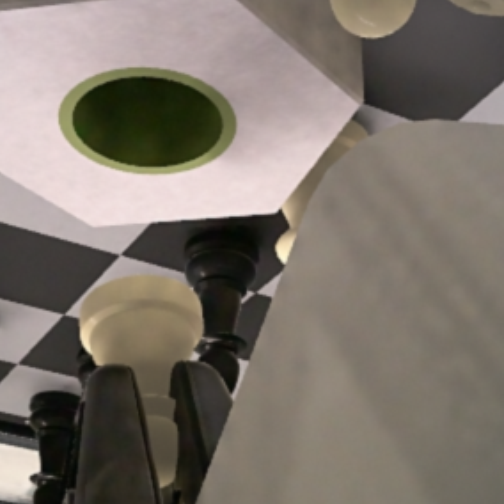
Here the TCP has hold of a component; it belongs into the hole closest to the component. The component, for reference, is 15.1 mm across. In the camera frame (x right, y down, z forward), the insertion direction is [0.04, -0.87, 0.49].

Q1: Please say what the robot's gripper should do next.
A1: Tilt the component's tail end 6° left and 8° away from the camera, pivoting on its leading end. Move the component 10.7 mm toward the camera. Then push it straight in.

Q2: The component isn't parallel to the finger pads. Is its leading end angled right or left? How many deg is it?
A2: 0°
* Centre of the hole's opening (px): (147, 124)
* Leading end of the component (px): (140, 309)
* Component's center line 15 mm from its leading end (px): (147, 415)
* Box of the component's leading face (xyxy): [79, 273, 201, 343]
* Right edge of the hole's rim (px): (222, 129)
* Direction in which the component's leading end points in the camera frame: [-0.08, -0.80, 0.60]
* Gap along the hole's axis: 20.4 mm
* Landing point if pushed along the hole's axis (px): (148, 173)
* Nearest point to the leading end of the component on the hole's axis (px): (138, 266)
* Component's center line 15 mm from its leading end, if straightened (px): (133, 422)
